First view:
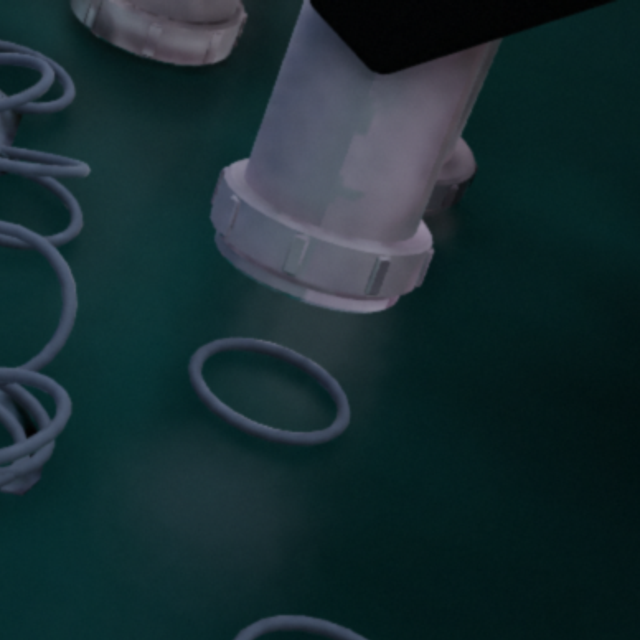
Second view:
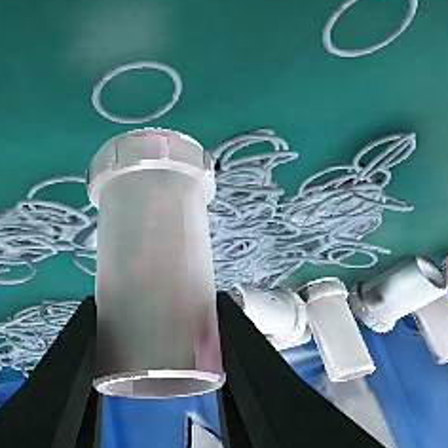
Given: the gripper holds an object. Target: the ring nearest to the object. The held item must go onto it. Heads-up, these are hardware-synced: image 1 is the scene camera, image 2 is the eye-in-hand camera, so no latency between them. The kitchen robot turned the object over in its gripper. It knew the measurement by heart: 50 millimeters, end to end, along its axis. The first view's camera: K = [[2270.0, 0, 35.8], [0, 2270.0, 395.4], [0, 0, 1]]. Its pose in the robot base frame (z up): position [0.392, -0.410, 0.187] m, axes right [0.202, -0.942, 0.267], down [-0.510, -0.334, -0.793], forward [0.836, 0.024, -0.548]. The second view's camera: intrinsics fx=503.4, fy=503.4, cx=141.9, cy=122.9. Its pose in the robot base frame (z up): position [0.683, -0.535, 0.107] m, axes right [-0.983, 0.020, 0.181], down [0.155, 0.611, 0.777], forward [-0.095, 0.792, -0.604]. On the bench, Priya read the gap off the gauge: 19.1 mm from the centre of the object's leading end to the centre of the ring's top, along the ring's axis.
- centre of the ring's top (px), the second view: (137, 95)
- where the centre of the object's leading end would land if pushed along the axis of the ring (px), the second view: (136, 100)
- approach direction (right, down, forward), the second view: [-0.18, -0.78, 0.60]
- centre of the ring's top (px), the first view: (271, 385)

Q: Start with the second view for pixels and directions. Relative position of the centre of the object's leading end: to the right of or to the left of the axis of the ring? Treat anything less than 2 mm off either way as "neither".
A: neither

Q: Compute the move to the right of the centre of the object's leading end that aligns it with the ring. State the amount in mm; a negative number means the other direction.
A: 0.5

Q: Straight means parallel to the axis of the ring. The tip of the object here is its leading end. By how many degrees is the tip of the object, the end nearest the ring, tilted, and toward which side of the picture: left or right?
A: 9.2° to the right
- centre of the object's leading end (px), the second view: (150, 158)
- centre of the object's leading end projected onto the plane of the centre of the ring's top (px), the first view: (260, 380)
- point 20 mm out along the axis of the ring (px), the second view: (152, 157)
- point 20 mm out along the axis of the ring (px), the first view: (318, 270)
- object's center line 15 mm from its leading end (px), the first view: (341, 171)

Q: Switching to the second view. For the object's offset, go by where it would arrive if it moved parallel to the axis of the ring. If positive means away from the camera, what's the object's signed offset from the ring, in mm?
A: +1.7 mm

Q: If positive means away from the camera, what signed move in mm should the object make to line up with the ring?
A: -1.7 mm
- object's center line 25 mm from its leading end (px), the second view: (154, 256)
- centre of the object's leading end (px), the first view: (304, 270)
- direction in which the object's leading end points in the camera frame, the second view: [-0.02, -0.80, 0.60]
